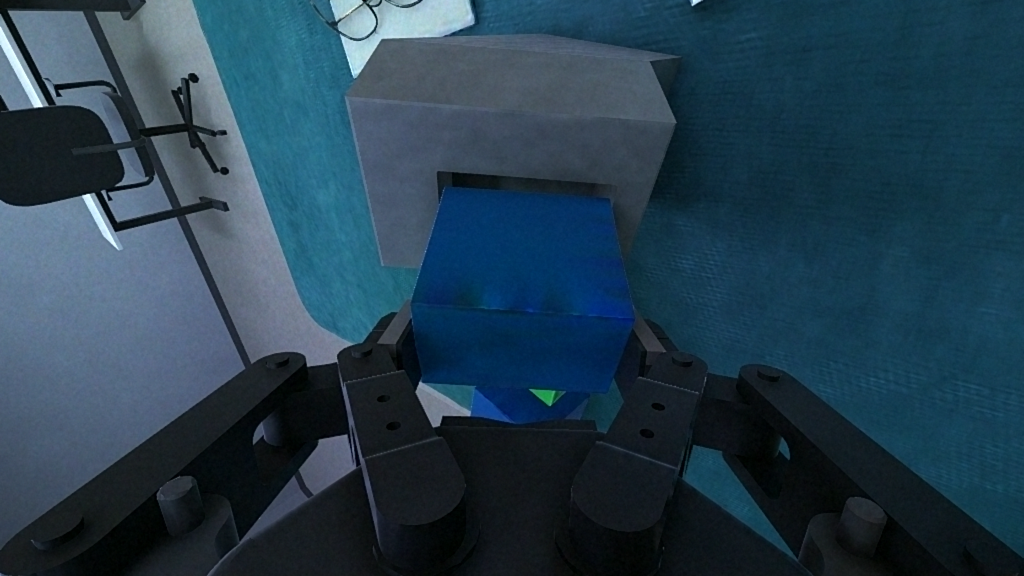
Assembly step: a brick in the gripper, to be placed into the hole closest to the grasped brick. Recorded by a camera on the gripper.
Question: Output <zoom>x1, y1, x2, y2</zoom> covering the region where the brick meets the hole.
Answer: <zoom>340, 100, 700, 460</zoom>
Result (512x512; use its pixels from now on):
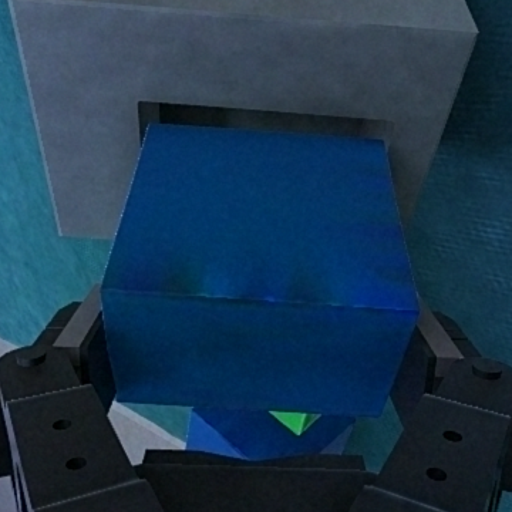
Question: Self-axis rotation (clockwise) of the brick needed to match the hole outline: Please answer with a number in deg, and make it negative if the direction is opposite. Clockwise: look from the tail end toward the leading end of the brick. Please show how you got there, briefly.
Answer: Across its leading end, its midline runs from (151, 180) to (371, 195)
Matched to the hole, that would run from (151, 179) to (370, 196)
So it's rolled about 0°
Final answer: 0
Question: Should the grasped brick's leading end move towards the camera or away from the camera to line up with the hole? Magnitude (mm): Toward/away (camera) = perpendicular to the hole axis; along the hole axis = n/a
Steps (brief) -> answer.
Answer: Leading end at (261, 187), hole at (260, 174)
Gap along the axis ≈ 2.8 mm
Pushed straight in, it lands at (261, 181)
Its miss has a component of 7.0 px away from the camera
Scale that way ≈ 2.69 px/mm
Offset = 7.0 / 2.69 = 2.6 mm
Final answer: towards, 2.6 mm
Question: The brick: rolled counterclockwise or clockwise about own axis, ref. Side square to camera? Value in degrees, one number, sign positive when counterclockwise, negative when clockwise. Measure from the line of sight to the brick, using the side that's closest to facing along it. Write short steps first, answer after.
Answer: Across its leading end, its midline runs from (151, 180) to (371, 195)
Square to the camera, that would run from (151, 186) to (372, 189)
So it's rolled about 4° clockwise
Final answer: -4
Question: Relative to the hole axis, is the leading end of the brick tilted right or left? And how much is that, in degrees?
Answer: 0°
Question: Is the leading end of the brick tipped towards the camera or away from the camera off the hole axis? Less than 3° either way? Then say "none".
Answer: away
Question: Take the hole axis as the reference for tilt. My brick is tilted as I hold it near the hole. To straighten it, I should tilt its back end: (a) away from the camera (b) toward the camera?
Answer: a
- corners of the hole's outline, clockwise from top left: (137, 100), (396, 120), (363, 235), (145, 220)
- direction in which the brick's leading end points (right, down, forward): [0.03, -0.69, 0.72]
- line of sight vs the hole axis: 39°
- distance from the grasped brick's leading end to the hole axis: 2.6 mm
